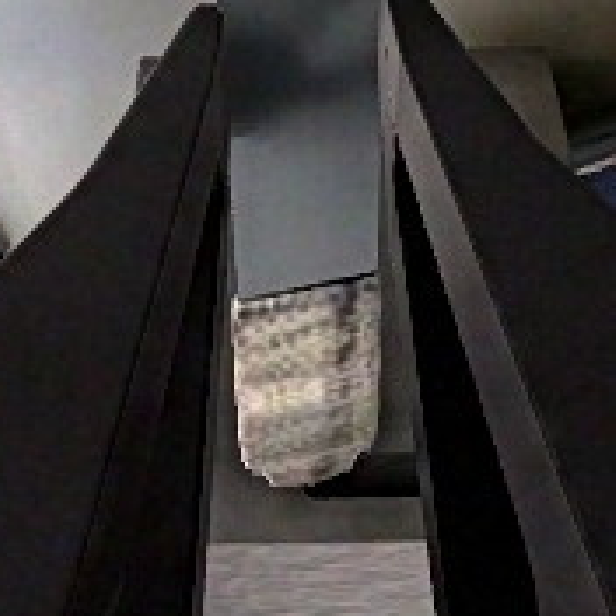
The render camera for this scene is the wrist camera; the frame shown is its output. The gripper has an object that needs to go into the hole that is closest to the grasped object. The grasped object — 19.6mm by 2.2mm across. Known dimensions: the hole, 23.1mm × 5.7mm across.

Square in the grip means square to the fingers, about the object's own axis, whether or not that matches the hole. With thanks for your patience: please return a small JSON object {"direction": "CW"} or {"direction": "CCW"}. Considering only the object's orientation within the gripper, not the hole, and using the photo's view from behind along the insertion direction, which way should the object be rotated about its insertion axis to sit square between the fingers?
{"direction": "CW"}

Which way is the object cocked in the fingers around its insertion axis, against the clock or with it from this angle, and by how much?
Against the clock, 11.6°

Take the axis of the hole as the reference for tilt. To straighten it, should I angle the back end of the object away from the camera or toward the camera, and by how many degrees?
Toward the camera, 7.9 degrees

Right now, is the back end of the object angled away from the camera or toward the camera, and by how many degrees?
Away from the camera, 7.9 degrees

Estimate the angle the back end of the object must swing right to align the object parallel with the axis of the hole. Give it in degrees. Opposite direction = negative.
-0.5

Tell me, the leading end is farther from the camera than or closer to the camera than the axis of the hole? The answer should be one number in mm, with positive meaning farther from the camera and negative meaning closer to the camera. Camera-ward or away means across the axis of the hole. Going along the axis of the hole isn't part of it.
0

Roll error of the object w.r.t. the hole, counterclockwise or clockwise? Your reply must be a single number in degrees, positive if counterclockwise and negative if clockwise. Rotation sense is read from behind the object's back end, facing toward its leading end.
12.1

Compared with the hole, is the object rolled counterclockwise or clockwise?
counterclockwise
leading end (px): (311, 475)
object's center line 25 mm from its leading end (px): (309, 372)
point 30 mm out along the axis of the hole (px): (387, 383)
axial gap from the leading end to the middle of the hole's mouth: 0 mm
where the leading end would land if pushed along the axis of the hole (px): (311, 476)
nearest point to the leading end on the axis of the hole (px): (382, 473)
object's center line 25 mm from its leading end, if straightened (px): (306, 400)
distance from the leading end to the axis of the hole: 10 mm
